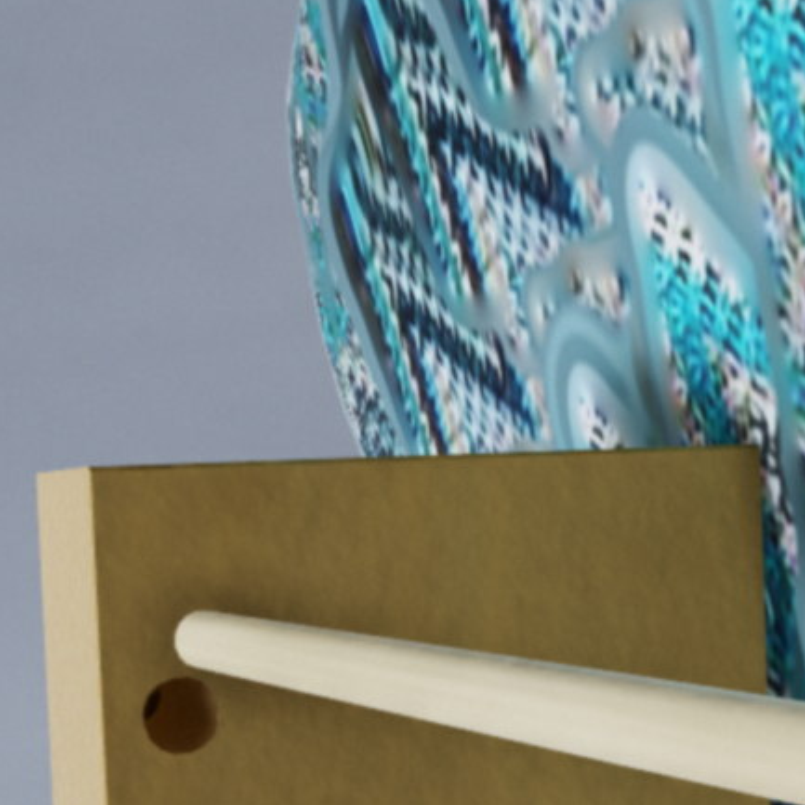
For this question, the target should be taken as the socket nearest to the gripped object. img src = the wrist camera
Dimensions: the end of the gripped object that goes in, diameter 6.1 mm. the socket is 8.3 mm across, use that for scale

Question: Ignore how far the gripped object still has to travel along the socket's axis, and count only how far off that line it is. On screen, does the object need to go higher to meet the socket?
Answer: No

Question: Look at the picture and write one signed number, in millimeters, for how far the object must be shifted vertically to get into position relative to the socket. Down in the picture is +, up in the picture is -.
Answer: +9.0 mm

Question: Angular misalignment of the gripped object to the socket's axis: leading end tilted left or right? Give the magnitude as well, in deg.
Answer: 11 deg left

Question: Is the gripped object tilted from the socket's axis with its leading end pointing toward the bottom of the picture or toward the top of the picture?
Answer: Up

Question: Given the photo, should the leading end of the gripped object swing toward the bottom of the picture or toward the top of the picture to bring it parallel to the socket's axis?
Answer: Down

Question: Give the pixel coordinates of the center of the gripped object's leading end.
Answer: (197, 638)

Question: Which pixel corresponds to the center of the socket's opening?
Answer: (181, 715)

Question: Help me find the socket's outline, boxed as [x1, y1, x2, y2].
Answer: [143, 677, 219, 754]

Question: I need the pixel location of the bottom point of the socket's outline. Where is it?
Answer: (181, 754)

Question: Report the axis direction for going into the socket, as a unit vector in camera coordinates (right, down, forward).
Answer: [-0.32, -0.05, 0.95]

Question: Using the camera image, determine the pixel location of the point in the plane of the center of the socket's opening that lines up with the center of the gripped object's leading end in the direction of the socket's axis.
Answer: (178, 633)

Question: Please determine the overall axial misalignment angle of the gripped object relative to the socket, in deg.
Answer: 11
